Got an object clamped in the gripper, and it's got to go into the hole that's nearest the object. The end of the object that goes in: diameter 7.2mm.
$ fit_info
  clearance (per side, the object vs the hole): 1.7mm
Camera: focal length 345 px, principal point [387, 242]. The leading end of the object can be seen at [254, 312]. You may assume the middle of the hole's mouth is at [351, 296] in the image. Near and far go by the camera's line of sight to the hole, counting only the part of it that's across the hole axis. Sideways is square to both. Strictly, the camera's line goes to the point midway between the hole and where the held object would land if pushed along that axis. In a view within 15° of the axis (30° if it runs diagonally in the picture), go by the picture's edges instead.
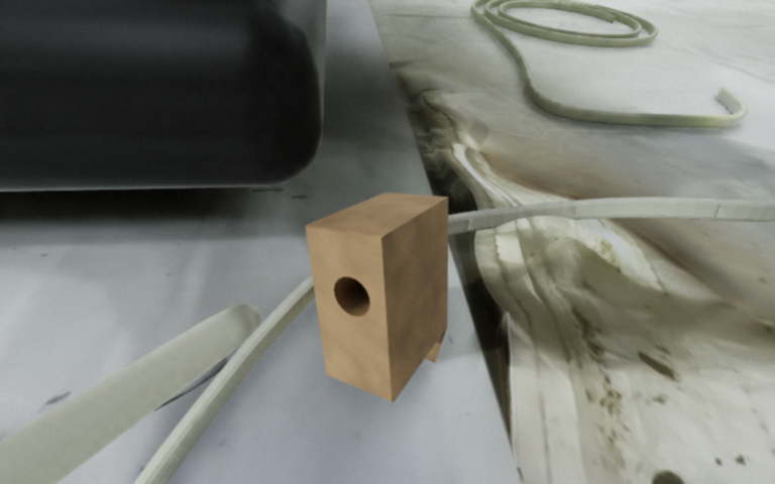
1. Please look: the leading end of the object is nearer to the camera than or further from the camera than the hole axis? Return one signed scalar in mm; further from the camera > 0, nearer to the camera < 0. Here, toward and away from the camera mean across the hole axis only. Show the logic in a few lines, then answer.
Leading end at [254, 312], hole at [351, 296]
Gap along the axis ≈ 21.2 mm
Pushed straight in, it lands at [325, 269]
Its miss has a component of 6.6 px further from the camera
Scale that way ≈ 2.87 px/mm
Offset = 6.6 / 2.87 = 2.3 mm
=> 2.3
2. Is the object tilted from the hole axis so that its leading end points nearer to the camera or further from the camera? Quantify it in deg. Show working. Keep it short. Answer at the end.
If it were straight, the object would be seen about 60° from end-on
It's seen about 53° from end-on
Its tail end leans 60 - 53 = 7° nearer to the camera, so its leading end points further from the camera
=> further, 7°
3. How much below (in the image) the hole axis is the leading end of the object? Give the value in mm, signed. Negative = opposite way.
-8.9
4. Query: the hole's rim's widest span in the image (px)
44 px
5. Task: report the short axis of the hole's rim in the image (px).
30 px
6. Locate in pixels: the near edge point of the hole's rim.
[365, 288]
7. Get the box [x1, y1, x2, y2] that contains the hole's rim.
[334, 276, 369, 316]
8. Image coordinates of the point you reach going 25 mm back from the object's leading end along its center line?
[115, 405]
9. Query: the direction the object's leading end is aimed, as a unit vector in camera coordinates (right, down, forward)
[0.39, -0.31, 0.87]
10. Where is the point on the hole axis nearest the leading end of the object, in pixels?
[285, 347]
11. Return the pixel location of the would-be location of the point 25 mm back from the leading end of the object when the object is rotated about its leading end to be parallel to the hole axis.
[103, 402]
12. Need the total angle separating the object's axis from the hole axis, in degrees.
8°
